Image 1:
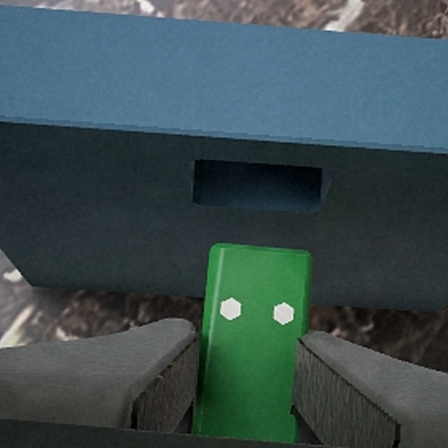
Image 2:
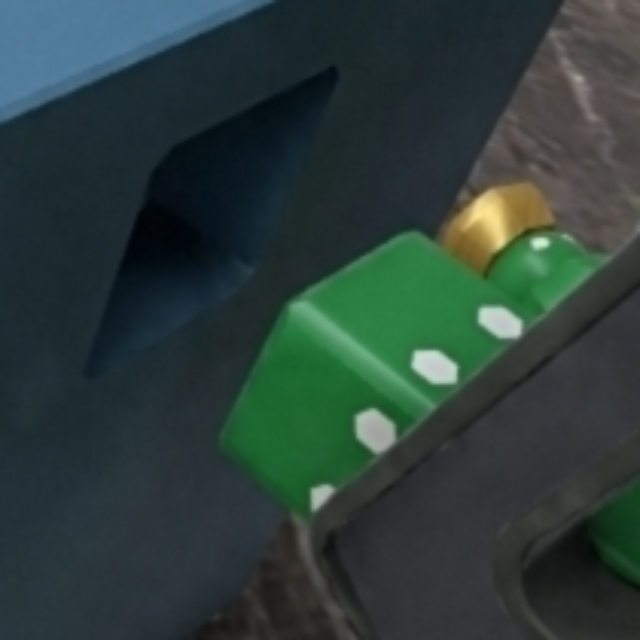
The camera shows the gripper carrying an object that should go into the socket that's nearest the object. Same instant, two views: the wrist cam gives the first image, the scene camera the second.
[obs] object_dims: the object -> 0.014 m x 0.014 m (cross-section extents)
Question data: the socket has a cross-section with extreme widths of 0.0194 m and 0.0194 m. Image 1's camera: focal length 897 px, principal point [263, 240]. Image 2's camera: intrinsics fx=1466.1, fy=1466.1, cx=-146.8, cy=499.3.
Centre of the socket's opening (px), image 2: [209, 227]
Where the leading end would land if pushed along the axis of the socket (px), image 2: [202, 259]
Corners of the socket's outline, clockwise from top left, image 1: [190, 158], [337, 168], [319, 213], [192, 204]
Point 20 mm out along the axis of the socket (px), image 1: [251, 328]
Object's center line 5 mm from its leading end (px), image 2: [367, 383]

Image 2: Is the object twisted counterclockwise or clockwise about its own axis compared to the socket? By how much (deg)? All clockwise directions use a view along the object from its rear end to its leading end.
1 degree counterclockwise
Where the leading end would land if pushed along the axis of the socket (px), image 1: [263, 195]
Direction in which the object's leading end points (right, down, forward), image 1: [0.08, -0.97, 0.25]
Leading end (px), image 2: [308, 336]
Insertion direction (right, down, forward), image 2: [-0.66, -0.62, 0.42]
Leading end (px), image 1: [260, 256]
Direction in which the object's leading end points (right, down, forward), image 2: [-0.64, -0.65, 0.41]
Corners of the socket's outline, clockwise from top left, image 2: [158, 153], [347, 58], [248, 285], [77, 388]
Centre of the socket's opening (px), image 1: [259, 187]
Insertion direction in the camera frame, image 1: [0.05, -0.96, 0.28]
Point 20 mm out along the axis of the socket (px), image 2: [460, 405]

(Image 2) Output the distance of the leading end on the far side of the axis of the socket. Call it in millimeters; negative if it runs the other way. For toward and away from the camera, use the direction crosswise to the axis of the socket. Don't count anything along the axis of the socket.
2.5

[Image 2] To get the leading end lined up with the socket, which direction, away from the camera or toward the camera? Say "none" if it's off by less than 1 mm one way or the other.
Toward

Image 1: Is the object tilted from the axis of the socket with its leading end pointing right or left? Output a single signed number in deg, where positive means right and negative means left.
2

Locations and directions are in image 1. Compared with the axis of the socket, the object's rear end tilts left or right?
Left
